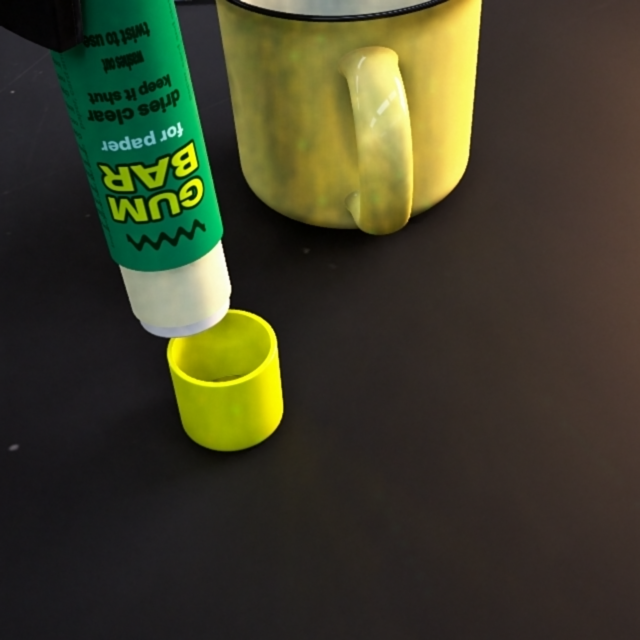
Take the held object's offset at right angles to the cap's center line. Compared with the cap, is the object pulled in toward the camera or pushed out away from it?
Pushed out
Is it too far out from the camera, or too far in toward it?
Too far out from the camera, 4 mm.
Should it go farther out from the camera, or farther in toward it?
Farther in toward the camera, 4 mm.
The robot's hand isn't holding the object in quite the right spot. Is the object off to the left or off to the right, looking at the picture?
It's off to the left.
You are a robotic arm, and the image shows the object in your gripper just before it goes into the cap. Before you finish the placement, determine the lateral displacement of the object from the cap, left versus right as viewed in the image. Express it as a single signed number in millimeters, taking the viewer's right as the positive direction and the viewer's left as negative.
-8 mm
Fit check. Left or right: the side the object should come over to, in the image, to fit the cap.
Right
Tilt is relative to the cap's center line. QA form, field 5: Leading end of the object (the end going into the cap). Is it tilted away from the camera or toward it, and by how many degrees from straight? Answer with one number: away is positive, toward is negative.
-6.5°
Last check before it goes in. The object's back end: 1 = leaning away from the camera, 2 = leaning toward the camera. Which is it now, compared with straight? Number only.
1
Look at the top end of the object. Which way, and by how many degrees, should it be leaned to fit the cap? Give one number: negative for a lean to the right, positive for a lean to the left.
-3.2°
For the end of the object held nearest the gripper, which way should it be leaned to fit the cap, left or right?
right
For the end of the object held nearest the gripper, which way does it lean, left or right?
left
